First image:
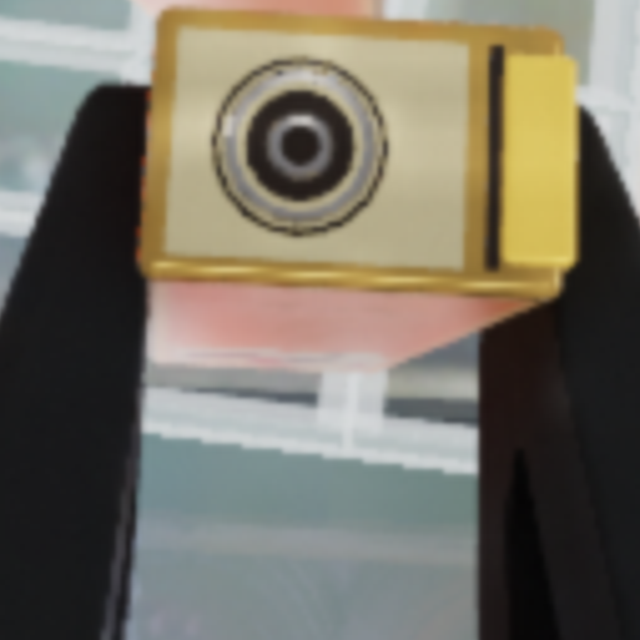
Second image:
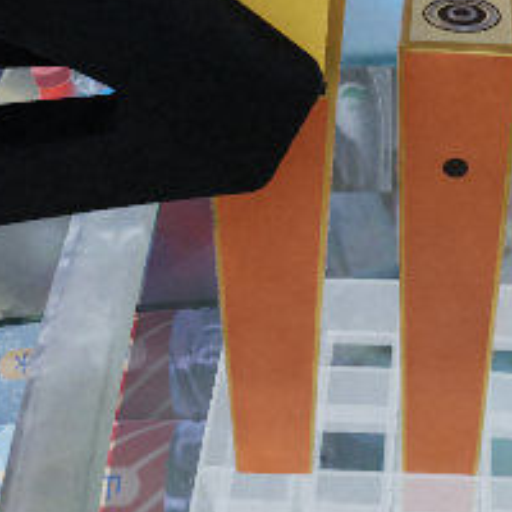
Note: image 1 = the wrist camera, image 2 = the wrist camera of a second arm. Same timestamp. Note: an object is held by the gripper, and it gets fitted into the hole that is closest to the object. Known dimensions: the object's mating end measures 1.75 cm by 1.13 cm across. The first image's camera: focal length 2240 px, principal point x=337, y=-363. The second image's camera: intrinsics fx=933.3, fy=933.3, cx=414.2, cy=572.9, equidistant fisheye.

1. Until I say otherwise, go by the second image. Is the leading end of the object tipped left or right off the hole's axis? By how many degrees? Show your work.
Leading end at x=277, y=424
50 mm back along its center line: x=276, y=175
If it were straight, that would be at x=225, y=153
The difference has a component of 44.0 px right
At about 9.56 px/mm, that's 44.0 / 9.56 = 4.6 mm
Its rear end leans asin(4.6 / 50) = 5° that way, so its leading end points left
Answer: Left, 5°
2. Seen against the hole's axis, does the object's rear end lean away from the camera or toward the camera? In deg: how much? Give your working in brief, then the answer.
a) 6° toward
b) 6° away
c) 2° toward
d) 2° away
Leading end at x=277, y=424
50 mm back along its center line: x=276, y=175
If it were straight, that would be at x=225, y=153
The difference has a component of 28.5 px toward the camera
At about 5.6 px/mm, that's 28.5 / 5.6 = 5.1 mm
Its rear end leans asin(5.1 / 50) = 6° that way, so its leading end points away from the camera
Answer: a
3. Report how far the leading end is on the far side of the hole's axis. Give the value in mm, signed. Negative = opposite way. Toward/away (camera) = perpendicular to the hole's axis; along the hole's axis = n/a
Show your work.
Leading end at x=277, y=424, hole at x=254, y=415
Gap along the axis ≈ 1.5 mm
Pushed straight in, it lands at x=278, y=429
Its miss has a component of 18.9 px toward the camera
Scale that way ≈ 5.3 px/mm
Offset = 18.9 / 5.3 = 3.6 mm
Answer: -3.6
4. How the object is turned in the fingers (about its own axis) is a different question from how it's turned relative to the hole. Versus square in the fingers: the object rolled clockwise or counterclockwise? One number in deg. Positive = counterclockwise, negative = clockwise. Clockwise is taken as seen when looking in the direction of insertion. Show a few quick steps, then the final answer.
Across its leading end, its midline runs from x=239, y=422 to x=315, y=425
Square in the fingers, that would run from x=239, y=423 to x=315, y=425
So it's rolled about 1° clockwise
Answer: -1
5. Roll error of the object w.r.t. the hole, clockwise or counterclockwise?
Counterclockwise
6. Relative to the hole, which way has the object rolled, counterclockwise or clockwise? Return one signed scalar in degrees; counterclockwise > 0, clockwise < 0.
4
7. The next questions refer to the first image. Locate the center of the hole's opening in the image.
x=230, y=339
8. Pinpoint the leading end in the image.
x=268, y=290
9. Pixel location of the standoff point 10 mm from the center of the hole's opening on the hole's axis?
x=222, y=348
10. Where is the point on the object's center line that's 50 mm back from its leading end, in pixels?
x=310, y=224
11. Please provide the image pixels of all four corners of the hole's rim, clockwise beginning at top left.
x=120, y=236, x=361, y=265, x=341, y=445, x=96, y=415
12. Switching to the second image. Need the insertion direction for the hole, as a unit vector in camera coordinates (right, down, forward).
[0.00, 0.45, 0.89]
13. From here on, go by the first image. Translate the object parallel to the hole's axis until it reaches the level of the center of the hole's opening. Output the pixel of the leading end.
x=269, y=289
